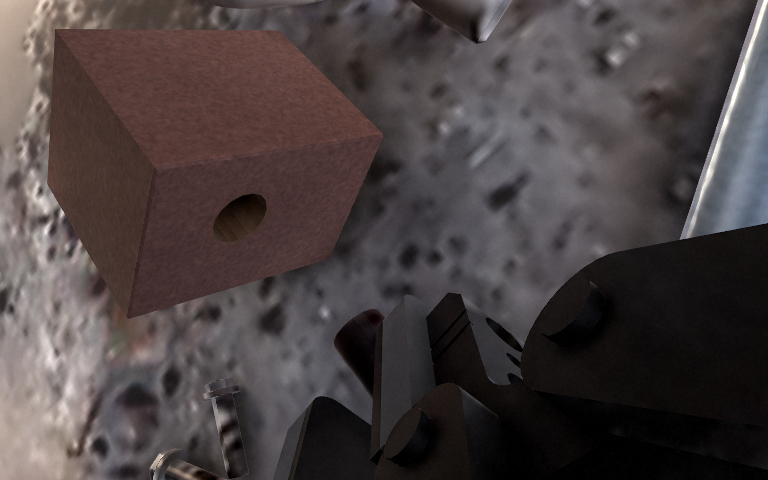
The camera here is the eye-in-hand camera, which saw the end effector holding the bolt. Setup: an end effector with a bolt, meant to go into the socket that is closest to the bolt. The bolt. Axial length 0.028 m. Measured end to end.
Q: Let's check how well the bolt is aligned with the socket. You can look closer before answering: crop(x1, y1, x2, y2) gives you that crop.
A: crop(180, 140, 430, 390)
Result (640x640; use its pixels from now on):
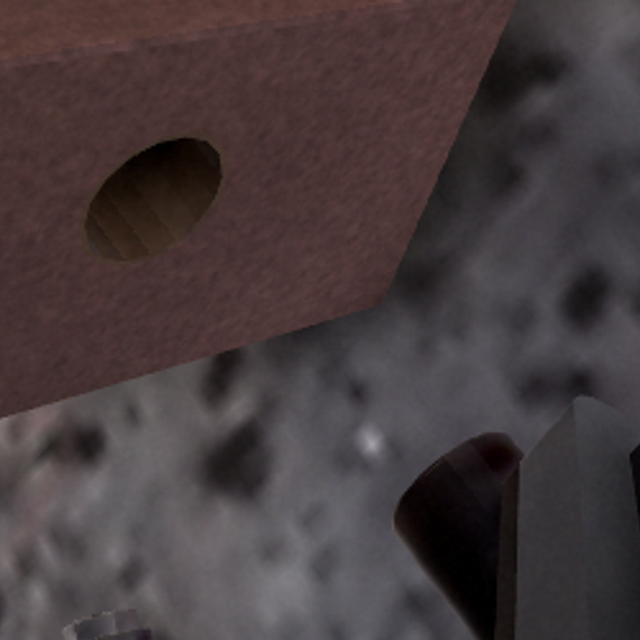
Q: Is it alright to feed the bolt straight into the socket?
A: Not yet. Move the bolt 0.0042 m left and 0.0047 m towards the camera. Then slide it straight in.
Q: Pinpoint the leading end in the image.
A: x=450, y=480
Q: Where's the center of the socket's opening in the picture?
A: x=155, y=200
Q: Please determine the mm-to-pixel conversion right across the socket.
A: 14.0
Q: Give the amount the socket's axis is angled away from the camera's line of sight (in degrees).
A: 55.1°
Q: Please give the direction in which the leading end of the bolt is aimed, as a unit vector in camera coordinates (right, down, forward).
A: [-0.59, -0.69, 0.42]
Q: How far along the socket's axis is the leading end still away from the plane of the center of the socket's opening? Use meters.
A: 0.0293 m
